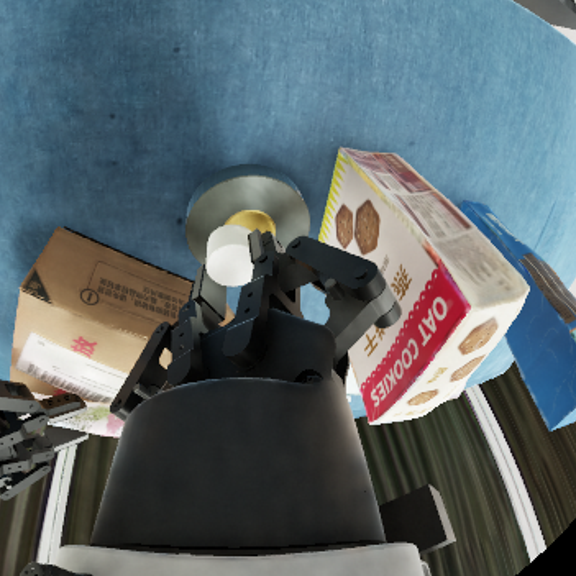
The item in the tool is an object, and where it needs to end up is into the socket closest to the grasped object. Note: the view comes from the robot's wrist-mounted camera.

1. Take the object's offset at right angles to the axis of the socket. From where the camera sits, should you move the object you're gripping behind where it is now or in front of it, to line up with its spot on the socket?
Behind
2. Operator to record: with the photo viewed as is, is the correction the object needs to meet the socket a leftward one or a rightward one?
Rightward
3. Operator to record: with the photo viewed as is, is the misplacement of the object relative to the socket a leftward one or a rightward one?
Leftward
